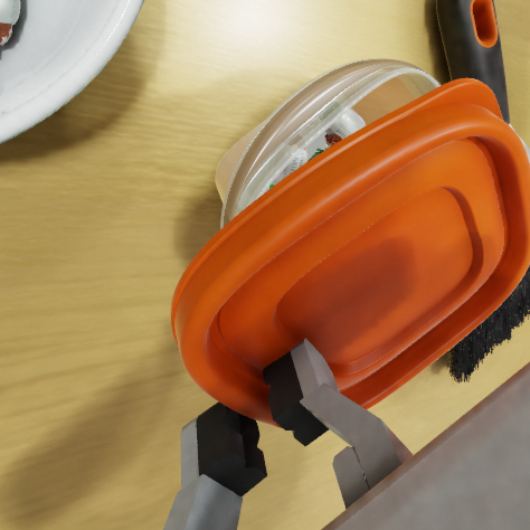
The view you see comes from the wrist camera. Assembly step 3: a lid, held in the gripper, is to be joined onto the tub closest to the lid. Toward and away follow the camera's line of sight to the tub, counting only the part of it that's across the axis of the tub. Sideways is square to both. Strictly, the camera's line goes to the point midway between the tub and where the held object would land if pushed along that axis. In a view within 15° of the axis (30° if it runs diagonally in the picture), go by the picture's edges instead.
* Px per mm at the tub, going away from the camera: 1.8
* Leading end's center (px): (382, 265)
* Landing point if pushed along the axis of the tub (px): (341, 236)
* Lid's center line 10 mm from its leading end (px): (399, 289)
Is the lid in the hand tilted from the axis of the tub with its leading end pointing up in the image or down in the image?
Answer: Up
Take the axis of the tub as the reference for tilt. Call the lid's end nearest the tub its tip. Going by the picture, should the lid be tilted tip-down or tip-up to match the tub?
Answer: tip-down
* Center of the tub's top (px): (391, 220)
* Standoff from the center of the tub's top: 24.8 mm
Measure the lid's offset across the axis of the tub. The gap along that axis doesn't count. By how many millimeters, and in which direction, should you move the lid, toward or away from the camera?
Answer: 18.5 mm away from the camera
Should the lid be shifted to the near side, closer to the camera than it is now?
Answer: No
